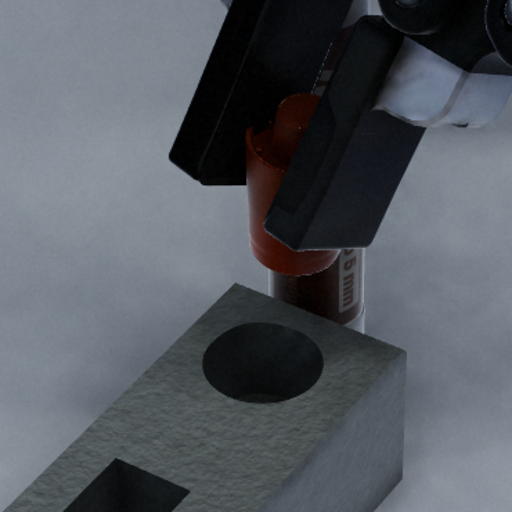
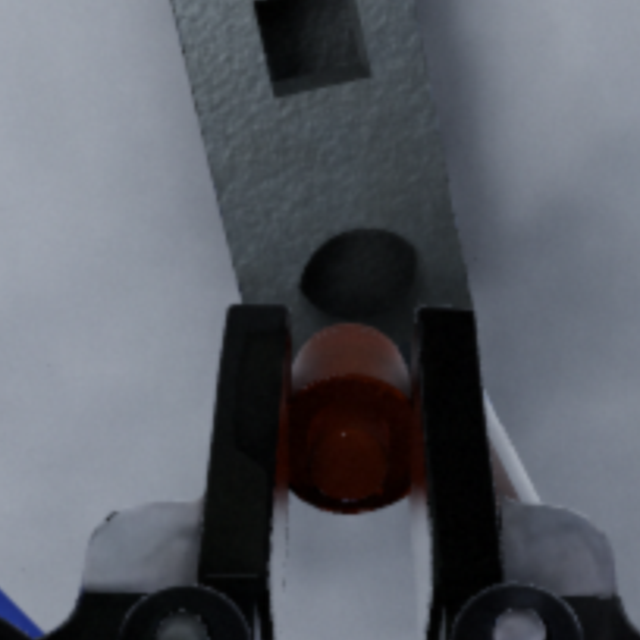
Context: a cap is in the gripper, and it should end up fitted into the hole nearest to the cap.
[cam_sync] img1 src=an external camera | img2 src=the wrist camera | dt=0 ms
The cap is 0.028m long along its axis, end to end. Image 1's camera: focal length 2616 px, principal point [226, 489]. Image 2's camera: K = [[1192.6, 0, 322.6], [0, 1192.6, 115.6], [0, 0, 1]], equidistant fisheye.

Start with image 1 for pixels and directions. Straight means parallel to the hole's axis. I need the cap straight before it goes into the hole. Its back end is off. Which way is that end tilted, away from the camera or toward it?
Toward the camera.
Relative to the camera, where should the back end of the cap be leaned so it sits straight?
Away from the camera
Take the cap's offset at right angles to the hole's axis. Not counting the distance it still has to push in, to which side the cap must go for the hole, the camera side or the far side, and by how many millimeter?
To the far side, 2 mm.
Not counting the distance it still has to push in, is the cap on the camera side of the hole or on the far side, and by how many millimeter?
On the camera side, 2 mm.
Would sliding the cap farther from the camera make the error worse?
No
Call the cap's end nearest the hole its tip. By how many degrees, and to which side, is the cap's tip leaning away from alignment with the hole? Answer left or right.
4 degrees, left
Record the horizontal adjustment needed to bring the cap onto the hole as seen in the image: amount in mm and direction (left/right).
6 mm left
